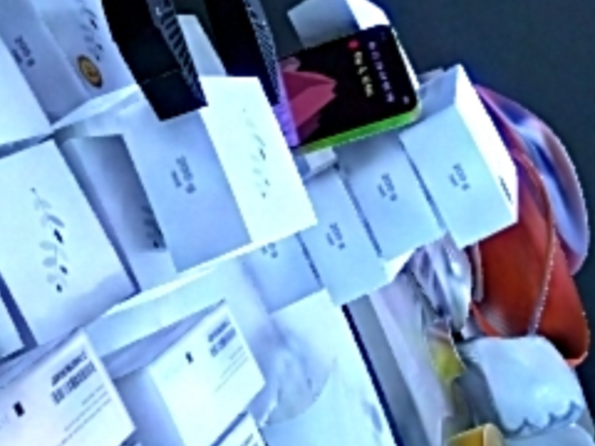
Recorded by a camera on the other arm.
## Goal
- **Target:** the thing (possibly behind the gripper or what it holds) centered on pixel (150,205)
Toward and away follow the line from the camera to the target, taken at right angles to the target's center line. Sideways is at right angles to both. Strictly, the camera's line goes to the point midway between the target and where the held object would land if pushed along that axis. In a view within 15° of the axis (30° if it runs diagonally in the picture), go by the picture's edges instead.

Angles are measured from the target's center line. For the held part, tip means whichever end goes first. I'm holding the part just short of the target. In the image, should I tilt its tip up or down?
Down

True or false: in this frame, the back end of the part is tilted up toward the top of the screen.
False

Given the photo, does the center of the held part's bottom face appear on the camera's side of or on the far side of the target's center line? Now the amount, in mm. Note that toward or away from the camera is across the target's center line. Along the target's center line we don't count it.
Can't tell exactly from this view: somewhere between 2.0 mm to the far side and 16.0 mm to the far side. I'd look again from closer, or from another side.

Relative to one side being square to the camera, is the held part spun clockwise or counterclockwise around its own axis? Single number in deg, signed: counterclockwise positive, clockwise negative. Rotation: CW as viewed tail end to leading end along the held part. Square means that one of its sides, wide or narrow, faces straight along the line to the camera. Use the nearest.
-6

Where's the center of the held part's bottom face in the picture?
x=187, y=185

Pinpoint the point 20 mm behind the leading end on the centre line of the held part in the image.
x=216, y=172

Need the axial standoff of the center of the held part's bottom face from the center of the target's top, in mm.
22.7

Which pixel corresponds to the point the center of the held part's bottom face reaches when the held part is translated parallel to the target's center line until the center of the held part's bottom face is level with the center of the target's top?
x=155, y=203
